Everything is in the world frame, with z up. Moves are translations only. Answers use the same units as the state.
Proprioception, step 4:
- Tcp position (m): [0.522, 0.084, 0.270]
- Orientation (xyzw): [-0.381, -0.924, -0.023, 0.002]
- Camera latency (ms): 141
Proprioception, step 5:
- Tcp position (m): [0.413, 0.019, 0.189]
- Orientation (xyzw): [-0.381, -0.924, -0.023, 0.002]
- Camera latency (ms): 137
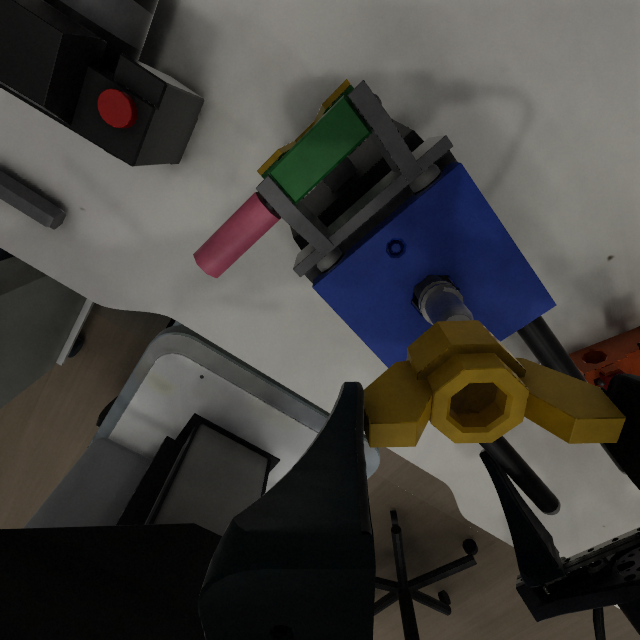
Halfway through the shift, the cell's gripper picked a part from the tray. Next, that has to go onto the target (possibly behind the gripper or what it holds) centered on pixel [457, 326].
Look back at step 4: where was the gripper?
[0.522, 0.084, 0.270]

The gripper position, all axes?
[0.413, 0.019, 0.189]
